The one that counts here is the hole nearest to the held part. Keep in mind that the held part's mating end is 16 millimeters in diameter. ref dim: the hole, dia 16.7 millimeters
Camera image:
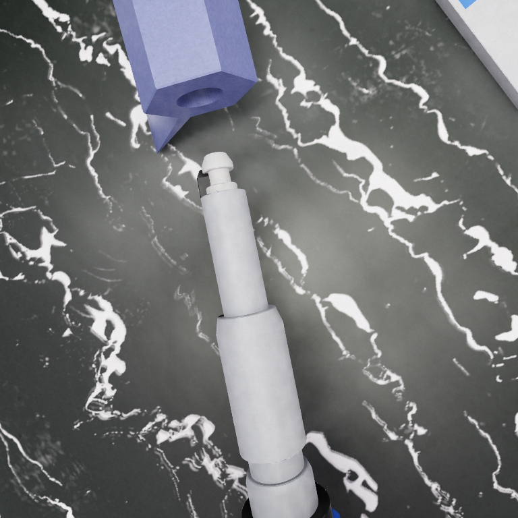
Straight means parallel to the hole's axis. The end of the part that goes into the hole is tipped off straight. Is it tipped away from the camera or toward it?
away
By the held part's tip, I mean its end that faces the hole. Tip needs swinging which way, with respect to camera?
Toward the camera.
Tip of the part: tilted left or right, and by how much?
Right by 3°
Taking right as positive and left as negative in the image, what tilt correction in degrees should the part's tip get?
-3°
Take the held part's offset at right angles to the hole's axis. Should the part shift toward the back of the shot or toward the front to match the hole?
Toward the front
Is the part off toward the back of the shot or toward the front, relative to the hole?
Toward the back
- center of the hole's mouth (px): [200, 98]
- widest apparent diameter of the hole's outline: 49 px
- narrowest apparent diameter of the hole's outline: 17 px
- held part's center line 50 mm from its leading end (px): [242, 294]
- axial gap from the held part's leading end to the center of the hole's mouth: 19 mm
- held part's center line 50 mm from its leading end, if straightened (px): [250, 291]
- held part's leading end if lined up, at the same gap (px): [214, 153]
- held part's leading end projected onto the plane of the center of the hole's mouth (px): [200, 99]
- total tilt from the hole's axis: 5 degrees
